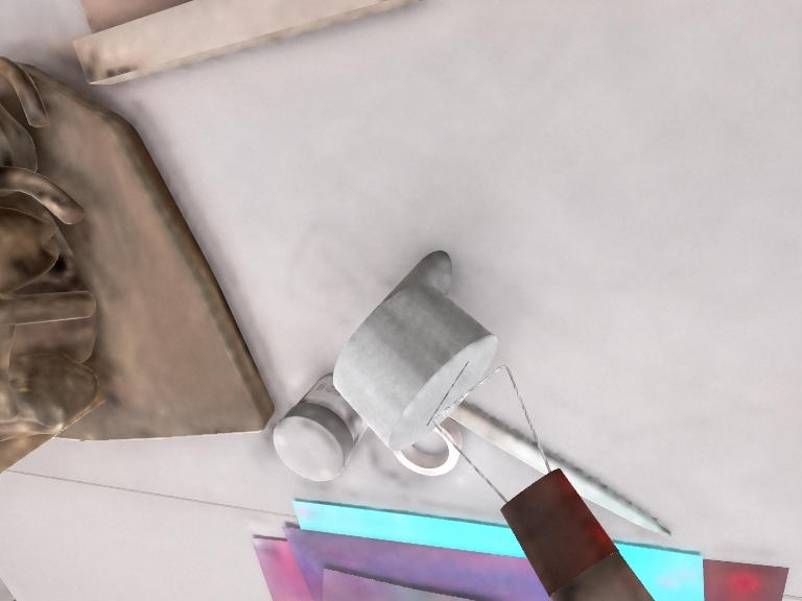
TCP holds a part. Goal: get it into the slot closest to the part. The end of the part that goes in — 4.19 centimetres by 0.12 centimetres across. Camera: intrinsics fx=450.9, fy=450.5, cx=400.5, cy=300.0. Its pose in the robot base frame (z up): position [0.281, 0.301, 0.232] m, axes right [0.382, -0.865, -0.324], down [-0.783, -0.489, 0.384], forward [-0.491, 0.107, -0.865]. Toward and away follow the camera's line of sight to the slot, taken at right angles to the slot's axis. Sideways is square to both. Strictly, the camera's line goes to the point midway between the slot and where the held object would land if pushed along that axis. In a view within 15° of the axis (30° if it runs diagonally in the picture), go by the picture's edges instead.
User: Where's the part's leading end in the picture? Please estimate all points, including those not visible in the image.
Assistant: (467, 391)
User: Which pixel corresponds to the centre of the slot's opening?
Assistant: (446, 395)
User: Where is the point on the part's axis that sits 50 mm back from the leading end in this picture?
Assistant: (532, 493)
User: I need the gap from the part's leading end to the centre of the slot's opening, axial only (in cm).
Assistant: 0.6 cm
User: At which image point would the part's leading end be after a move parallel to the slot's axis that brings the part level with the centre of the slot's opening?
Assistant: (457, 382)
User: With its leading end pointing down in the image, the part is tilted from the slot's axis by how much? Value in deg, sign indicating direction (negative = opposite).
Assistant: -13
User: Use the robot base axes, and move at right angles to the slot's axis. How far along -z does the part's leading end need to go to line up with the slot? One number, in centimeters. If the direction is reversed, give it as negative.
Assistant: -0.3
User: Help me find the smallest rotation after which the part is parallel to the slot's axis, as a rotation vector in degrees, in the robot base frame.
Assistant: [23, 0, 0]
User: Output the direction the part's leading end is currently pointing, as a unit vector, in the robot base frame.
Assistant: [-0.01, 0.70, -0.71]
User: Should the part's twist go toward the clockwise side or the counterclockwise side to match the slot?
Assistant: counterclockwise
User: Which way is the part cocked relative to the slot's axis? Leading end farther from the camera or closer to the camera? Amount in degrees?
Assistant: farther, 19°
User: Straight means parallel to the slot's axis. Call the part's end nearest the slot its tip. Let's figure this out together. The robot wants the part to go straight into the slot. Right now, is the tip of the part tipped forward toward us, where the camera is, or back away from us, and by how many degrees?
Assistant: Back away from us, 19 degrees.
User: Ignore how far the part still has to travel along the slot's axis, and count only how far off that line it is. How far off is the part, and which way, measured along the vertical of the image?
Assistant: 8 mm toward the top
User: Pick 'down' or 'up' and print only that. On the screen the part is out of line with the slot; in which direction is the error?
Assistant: up
